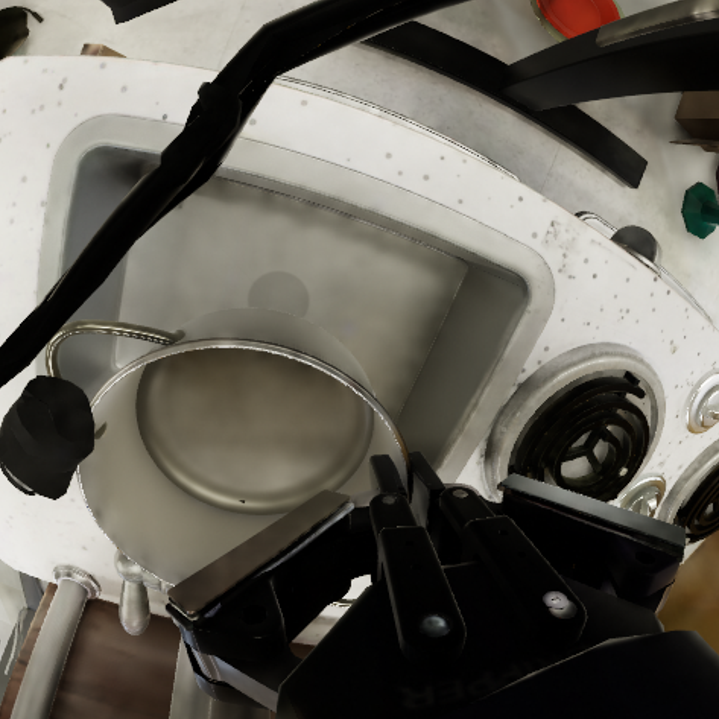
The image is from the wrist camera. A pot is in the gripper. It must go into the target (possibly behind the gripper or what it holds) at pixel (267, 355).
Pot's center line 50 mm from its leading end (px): [241, 486]
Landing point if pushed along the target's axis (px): [256, 404]
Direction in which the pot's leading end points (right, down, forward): [-0.06, -0.54, 0.84]

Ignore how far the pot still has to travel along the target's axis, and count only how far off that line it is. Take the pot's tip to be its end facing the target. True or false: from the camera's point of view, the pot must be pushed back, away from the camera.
False
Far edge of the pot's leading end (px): [237, 496]
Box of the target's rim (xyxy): [57, 142, 539, 518]
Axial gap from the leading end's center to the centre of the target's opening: 13.6 mm
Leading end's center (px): [253, 419]
